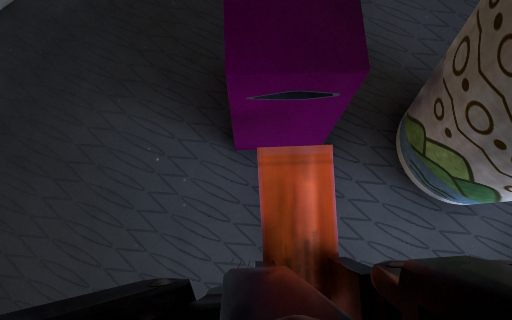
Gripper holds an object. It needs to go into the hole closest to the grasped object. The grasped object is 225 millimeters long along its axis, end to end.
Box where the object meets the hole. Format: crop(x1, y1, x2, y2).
crop(140, 50, 410, 320)
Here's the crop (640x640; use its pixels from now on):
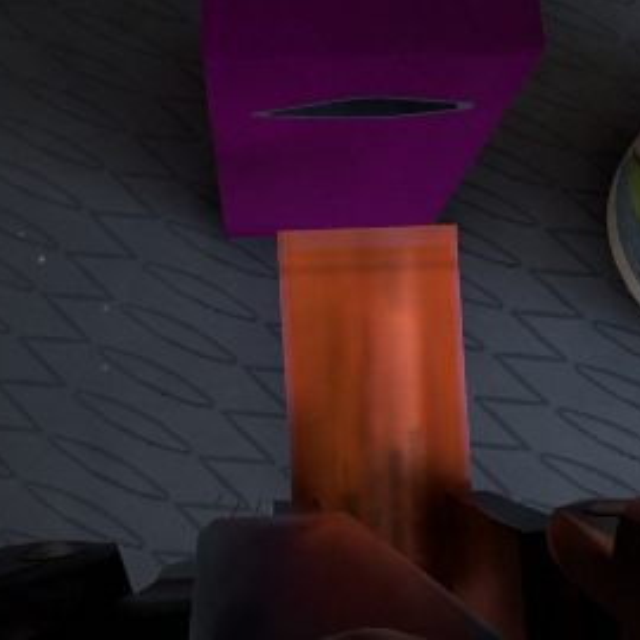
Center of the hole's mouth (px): (362, 108)
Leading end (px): (366, 227)
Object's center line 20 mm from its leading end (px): (374, 365)
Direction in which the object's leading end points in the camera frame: [-0.05, -1.00, 0.06]

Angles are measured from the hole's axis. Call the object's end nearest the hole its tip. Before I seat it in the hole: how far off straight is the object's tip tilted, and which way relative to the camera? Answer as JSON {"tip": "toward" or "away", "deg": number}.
{"tip": "toward", "deg": 11}

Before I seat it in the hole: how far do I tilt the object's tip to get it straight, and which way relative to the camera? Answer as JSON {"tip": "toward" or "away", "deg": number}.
{"tip": "away", "deg": 11}

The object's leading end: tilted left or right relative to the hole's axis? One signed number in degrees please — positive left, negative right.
-1

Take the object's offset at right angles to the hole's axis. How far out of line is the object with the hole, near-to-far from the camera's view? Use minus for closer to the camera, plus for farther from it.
+4.6 mm

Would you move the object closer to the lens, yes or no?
Yes
